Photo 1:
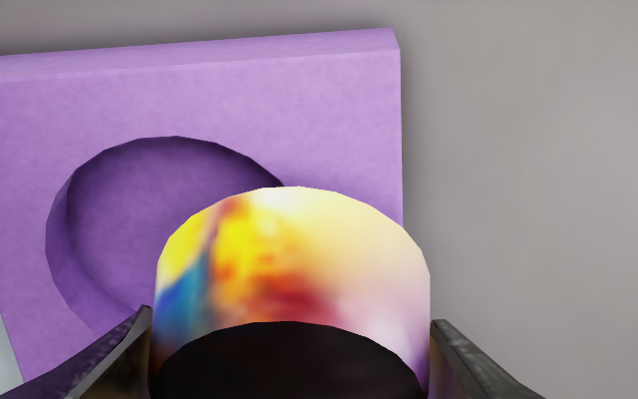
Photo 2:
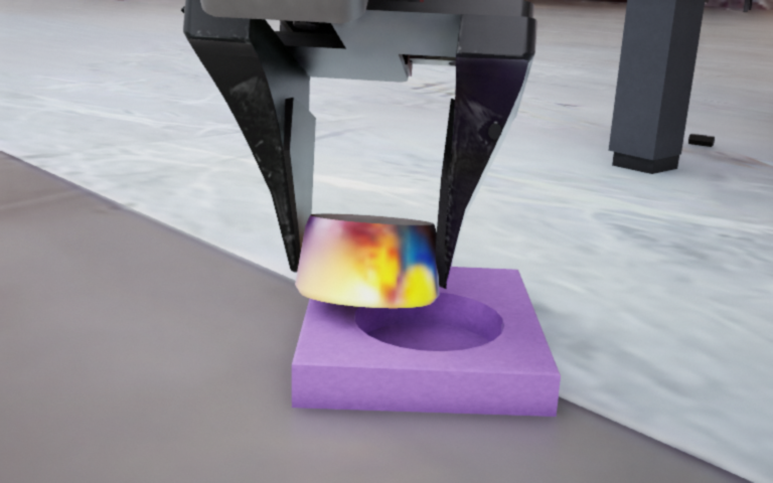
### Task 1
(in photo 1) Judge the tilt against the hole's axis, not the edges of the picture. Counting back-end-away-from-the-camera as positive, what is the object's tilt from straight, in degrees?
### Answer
13 degrees

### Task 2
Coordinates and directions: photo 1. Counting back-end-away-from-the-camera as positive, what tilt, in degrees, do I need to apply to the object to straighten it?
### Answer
-13 degrees

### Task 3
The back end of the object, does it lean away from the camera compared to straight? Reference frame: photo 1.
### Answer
Yes

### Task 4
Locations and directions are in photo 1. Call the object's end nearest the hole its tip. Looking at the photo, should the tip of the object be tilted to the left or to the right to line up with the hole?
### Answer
To the right.

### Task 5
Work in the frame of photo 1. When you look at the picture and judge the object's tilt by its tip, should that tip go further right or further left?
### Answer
The tip should go further right.

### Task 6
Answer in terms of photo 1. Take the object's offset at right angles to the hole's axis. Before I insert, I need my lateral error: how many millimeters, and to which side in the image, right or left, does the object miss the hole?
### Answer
24.3 mm, right
